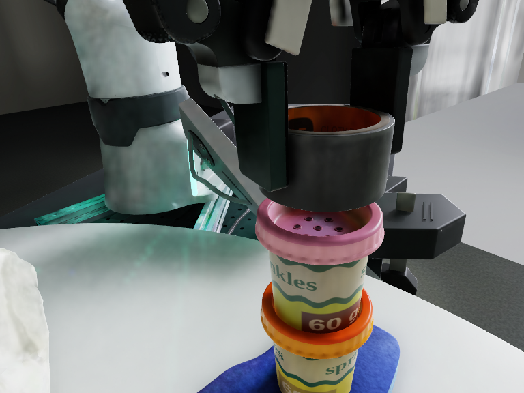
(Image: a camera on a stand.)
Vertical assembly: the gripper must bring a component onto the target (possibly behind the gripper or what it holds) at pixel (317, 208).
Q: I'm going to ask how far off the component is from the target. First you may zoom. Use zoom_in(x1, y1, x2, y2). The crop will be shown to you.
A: zoom_in(190, 70, 470, 350)
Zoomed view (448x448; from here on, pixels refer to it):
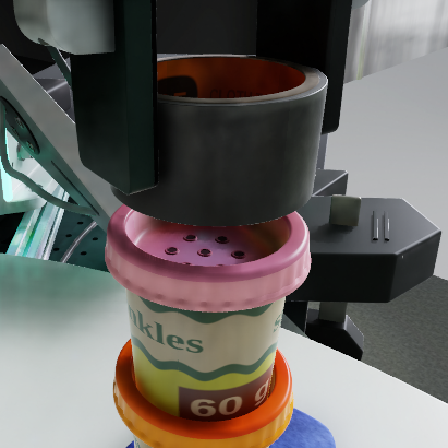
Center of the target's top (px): (204, 220)
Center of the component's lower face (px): (208, 182)
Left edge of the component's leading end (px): (110, 179)
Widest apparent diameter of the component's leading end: 203 px
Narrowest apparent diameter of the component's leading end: 80 px
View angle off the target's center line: 63 deg
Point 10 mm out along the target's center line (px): (204, 184)
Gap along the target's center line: 12.0 mm
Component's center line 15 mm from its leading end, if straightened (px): (209, 120)
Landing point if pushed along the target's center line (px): (208, 227)
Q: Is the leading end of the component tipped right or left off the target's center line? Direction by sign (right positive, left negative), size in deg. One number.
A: -1
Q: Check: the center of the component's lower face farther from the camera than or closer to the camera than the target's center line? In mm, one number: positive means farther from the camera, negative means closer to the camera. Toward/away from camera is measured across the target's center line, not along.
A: -3.6
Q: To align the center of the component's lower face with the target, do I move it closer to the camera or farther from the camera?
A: Farther
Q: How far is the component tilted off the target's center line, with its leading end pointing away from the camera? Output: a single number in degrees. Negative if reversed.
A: 1
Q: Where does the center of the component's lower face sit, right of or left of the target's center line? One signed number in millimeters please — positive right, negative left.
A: 0.9
